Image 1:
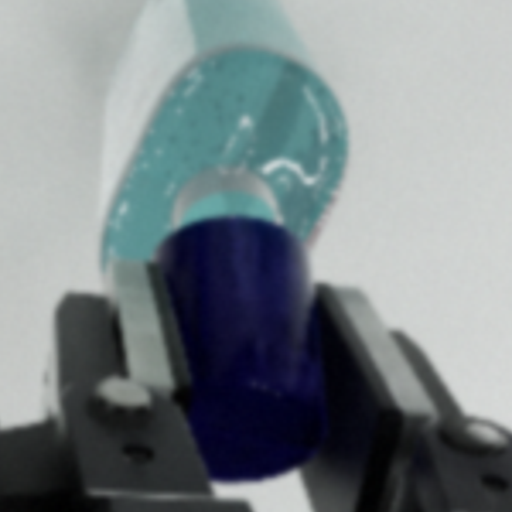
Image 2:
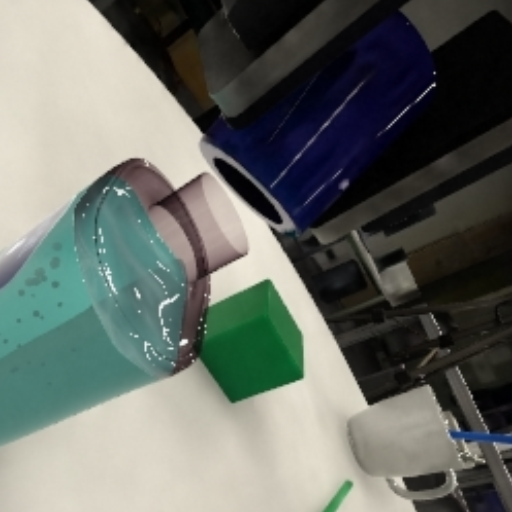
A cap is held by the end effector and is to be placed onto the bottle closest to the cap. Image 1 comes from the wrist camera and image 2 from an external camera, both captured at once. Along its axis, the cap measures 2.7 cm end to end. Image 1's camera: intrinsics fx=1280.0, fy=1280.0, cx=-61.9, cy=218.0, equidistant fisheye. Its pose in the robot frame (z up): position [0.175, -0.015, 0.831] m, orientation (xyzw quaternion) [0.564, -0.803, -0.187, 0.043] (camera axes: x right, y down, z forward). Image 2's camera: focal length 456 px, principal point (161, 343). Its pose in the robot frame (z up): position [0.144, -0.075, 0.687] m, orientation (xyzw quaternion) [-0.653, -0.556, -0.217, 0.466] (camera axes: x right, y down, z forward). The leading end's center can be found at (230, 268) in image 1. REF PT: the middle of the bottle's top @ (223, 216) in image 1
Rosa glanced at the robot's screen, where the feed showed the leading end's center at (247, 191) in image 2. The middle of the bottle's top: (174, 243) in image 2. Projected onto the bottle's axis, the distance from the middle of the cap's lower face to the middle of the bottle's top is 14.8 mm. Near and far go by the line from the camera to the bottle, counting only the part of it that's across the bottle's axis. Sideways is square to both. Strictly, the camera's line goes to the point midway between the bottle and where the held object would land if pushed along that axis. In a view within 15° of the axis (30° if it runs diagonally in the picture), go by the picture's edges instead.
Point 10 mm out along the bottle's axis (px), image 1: (228, 242)
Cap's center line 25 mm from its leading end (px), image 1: (233, 426)
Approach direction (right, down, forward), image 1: [0.14, -0.35, 0.93]
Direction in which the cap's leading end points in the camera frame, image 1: [0.12, -0.75, 0.65]
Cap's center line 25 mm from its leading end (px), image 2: (363, 64)
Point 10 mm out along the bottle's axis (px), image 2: (224, 215)
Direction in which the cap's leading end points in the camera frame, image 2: [-0.67, 0.72, 0.17]
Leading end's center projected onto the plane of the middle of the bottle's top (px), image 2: (172, 235)
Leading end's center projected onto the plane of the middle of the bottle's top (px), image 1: (223, 229)
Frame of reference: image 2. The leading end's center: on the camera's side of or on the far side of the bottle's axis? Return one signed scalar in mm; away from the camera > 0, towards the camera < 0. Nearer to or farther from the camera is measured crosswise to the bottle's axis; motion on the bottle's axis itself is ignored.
1
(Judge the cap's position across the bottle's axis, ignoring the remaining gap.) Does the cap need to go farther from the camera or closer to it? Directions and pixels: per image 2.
Closer to the camera, by 1 mm.
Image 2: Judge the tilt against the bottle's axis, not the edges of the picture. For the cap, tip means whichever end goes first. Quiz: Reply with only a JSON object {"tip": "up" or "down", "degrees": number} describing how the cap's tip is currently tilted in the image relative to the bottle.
{"tip": "down", "degrees": 18}
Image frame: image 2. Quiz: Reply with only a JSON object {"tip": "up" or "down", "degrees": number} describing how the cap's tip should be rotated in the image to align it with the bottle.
{"tip": "up", "degrees": 18}
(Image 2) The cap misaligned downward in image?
No
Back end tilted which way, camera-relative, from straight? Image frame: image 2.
Away from the camera.
